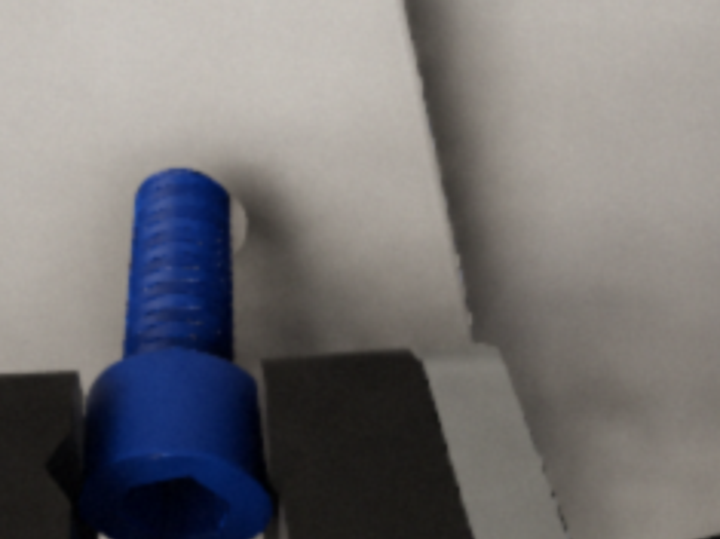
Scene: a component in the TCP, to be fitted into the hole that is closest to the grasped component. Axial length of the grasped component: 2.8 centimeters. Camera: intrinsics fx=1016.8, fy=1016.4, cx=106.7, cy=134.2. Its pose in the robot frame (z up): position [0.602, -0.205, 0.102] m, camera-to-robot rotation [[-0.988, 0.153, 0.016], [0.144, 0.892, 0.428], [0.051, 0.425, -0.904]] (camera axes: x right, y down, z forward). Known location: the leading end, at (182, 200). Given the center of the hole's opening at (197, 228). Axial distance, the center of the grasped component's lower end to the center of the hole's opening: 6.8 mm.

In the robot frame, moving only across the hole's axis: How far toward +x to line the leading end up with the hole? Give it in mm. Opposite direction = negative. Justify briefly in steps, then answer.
Move to the right ≈ 0.7 mm, along [-0.99, -0.10, 0.00]
Move away from the viewer ≈ 7.2 mm, along [-0.10, 0.99, 0.00]
x: 0.7 × -0.99 + 7.2 × -0.1 = -1.4 mm
Answer: -1.4
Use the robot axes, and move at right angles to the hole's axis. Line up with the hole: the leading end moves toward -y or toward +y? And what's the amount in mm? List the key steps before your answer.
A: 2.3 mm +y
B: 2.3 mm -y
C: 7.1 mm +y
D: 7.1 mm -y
Move to the right ≈ 0.7 mm, along [-0.99, -0.10, 0.00]
Move away from the viewer ≈ 7.2 mm, along [-0.10, 0.99, 0.00]
y: 0.7 × -0.1 + 7.2 × 0.99 = 7.1 mm
Answer: C
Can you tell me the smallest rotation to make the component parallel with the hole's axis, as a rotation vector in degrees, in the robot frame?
[14, -9, 0]
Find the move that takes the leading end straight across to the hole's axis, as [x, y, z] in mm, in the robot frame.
[-1.5, 7.1, 0.0]
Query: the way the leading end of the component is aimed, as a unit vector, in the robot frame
[-0.16, -0.24, -0.96]
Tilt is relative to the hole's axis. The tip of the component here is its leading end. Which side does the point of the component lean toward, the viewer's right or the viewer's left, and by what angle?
The viewer's right, 11°
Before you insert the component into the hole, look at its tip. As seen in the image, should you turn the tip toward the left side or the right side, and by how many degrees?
The left side, 11 degrees
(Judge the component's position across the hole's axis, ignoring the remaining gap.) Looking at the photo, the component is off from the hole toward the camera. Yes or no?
Yes
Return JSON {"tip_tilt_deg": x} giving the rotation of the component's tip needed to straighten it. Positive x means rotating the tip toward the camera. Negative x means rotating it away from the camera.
{"tip_tilt_deg": -13}
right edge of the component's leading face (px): (230, 195)
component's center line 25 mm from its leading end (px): (175, 463)
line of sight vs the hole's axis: 31°
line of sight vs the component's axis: 44°
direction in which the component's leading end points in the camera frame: [0.07, -0.65, 0.76]
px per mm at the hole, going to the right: 10.7
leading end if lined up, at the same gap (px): (207, 267)
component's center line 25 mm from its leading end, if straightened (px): (229, 394)
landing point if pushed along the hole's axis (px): (173, 164)
